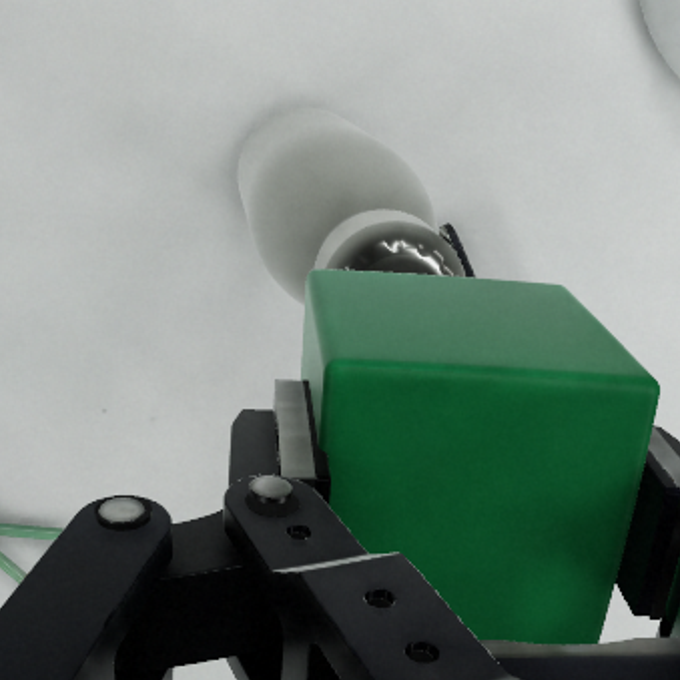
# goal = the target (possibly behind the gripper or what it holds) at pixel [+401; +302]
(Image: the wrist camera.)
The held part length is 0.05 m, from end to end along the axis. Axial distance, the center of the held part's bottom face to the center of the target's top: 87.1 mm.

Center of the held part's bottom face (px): (426, 397)
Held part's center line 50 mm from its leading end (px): (479, 529)
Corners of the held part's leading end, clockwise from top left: (306, 266), (566, 282), (527, 514), (292, 507)
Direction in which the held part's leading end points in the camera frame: [0.01, -0.50, 0.87]
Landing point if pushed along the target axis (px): (356, 282)
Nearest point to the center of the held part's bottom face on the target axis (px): (487, 424)
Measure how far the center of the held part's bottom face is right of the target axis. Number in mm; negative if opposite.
-13
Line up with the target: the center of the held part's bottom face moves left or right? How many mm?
Right, 13 mm
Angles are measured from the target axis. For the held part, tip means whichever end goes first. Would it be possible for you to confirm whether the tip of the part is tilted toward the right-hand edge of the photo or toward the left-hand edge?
It is tilted toward the right-hand edge.
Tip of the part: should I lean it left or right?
Left.
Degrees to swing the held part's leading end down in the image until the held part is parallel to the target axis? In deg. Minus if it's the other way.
2
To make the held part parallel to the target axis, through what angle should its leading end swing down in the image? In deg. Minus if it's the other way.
2
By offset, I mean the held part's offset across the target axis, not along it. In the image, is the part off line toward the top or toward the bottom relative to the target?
Toward the top
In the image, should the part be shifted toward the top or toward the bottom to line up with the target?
Toward the bottom
